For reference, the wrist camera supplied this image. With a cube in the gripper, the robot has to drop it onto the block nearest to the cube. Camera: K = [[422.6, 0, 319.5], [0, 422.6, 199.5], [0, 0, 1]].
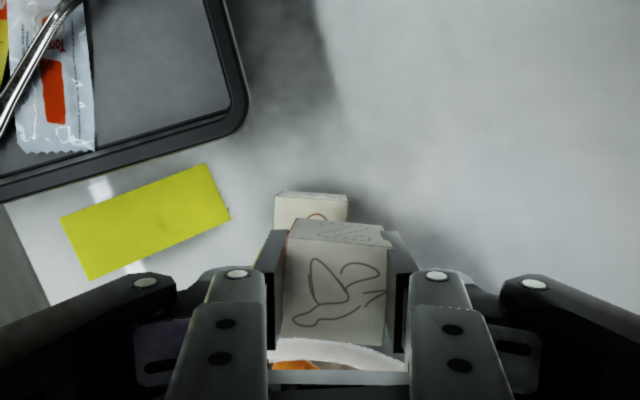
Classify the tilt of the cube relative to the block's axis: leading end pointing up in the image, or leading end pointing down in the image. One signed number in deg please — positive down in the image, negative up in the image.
-3

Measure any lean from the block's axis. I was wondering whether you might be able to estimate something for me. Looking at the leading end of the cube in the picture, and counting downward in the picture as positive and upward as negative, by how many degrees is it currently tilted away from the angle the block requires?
-3°

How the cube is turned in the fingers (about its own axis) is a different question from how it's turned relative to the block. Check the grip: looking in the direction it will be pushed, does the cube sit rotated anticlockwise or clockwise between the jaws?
It sits rotated clockwise between the jaws.

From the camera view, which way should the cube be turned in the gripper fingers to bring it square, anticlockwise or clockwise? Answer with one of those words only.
anticlockwise

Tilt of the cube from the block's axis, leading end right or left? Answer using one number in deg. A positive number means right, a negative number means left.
0

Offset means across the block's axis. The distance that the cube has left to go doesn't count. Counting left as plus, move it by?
11 mm

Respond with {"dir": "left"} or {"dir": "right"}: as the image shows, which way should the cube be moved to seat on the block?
{"dir": "left"}

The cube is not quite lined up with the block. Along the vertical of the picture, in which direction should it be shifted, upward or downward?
Upward

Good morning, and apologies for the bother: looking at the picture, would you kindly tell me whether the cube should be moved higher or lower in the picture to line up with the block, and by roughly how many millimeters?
Higher, by 6 mm

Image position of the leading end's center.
(335, 262)

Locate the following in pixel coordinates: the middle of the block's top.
(309, 234)

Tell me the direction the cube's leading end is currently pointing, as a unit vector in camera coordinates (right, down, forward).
[0.04, -0.14, 0.99]

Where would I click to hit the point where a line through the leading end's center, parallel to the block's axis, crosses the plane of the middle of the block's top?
(335, 248)

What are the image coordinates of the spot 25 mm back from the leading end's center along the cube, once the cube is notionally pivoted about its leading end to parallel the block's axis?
(335, 283)
